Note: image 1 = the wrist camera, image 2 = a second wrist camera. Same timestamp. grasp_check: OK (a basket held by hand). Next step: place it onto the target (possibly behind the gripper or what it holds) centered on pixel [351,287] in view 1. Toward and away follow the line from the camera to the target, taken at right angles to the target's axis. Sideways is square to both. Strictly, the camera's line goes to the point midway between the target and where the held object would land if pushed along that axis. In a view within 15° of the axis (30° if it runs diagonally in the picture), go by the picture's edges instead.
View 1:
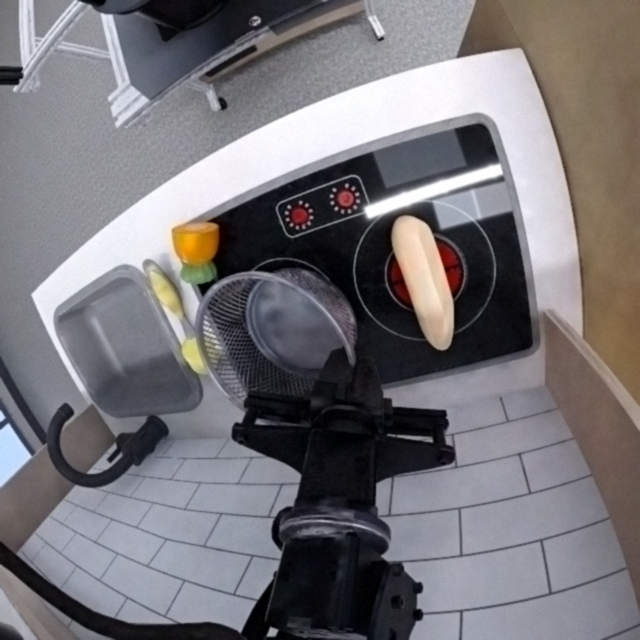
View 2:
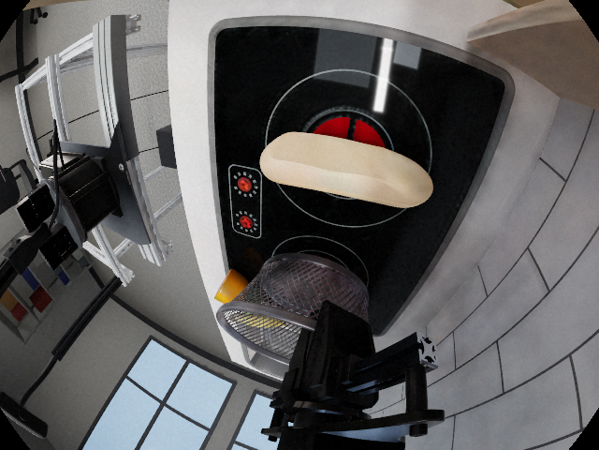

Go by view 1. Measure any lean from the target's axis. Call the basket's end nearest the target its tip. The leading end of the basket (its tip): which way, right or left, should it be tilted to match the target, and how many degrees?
Left, 5°
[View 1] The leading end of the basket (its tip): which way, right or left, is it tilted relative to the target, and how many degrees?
Right, 5°
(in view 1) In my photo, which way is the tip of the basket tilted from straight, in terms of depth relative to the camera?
Toward the camera
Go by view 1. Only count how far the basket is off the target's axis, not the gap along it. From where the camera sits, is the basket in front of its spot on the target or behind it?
behind
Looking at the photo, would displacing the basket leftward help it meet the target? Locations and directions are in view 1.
No
